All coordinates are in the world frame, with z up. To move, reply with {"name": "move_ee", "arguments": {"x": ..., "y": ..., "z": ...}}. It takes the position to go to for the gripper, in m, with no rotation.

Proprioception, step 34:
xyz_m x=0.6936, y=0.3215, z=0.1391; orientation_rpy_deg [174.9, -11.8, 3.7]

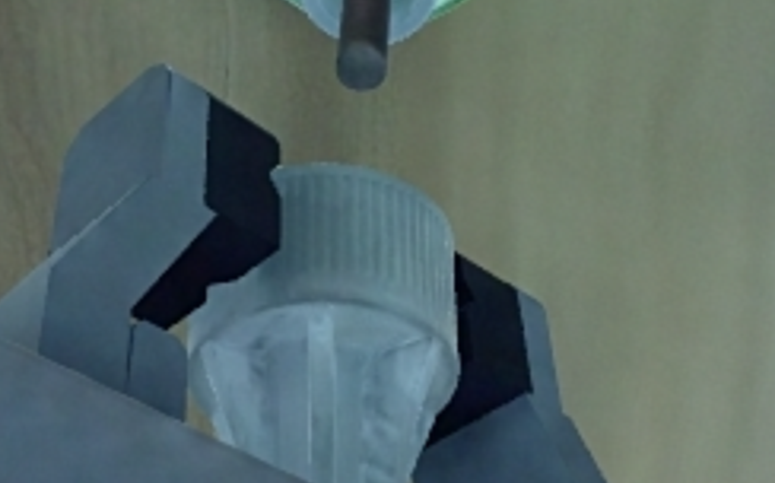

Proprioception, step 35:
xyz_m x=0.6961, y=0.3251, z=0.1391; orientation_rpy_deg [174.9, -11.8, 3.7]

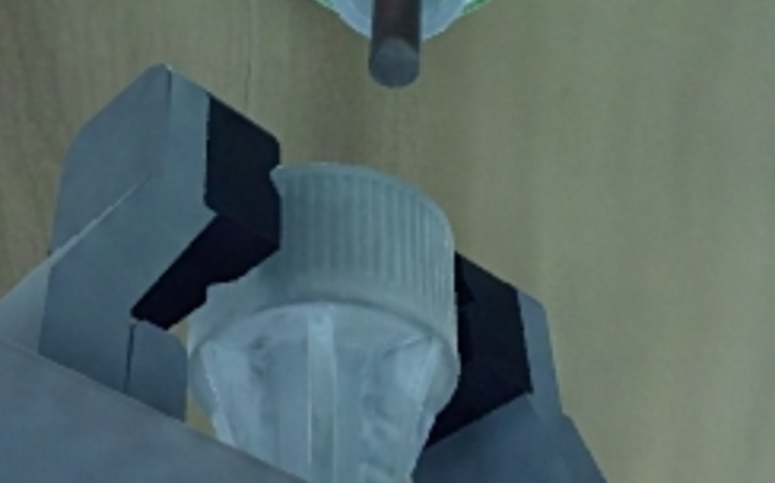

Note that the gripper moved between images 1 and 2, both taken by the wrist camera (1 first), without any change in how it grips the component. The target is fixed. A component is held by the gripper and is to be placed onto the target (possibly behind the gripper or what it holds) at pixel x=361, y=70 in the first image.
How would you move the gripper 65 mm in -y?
{"name": "move_ee", "arguments": {"x": 0.6961, "y": 0.2601, "z": 0.1391}}

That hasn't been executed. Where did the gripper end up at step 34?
x=0.6936, y=0.3215, z=0.1391
